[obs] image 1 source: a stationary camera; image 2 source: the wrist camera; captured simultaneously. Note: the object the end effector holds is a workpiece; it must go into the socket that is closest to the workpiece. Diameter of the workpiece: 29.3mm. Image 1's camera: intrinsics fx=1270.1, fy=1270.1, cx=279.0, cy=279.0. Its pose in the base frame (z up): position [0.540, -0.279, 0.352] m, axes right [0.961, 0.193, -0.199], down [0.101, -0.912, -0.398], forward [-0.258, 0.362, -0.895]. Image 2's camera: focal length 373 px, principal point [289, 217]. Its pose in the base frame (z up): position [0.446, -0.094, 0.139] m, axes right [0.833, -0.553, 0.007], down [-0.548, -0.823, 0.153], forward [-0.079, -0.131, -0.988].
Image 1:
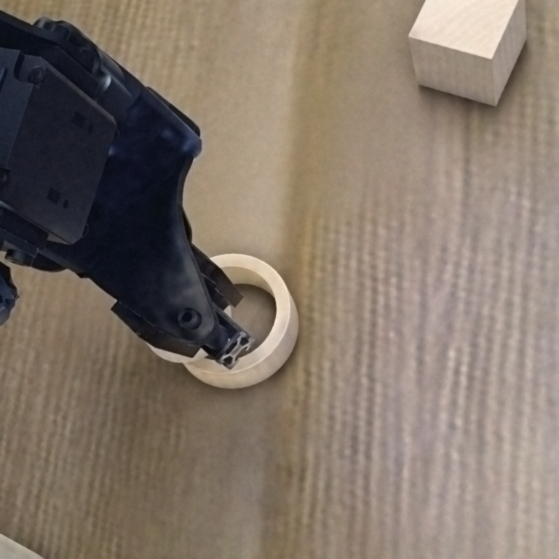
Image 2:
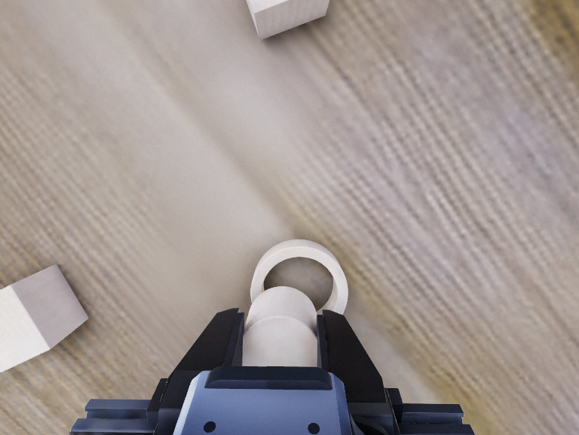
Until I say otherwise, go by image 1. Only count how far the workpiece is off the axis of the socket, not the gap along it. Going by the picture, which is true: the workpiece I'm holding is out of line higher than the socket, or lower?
lower
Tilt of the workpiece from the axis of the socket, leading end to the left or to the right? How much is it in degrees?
0.7° right
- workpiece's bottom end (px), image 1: [187, 320]
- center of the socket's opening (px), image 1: [226, 312]
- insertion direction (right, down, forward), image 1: [0.20, 0.40, 0.90]
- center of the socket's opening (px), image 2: [299, 294]
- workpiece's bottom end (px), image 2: [282, 319]
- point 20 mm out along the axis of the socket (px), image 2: [301, 313]
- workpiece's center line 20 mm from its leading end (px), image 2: [280, 341]
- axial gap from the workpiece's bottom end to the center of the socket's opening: 1 mm
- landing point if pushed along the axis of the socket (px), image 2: [282, 317]
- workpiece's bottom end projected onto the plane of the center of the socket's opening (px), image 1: [188, 321]
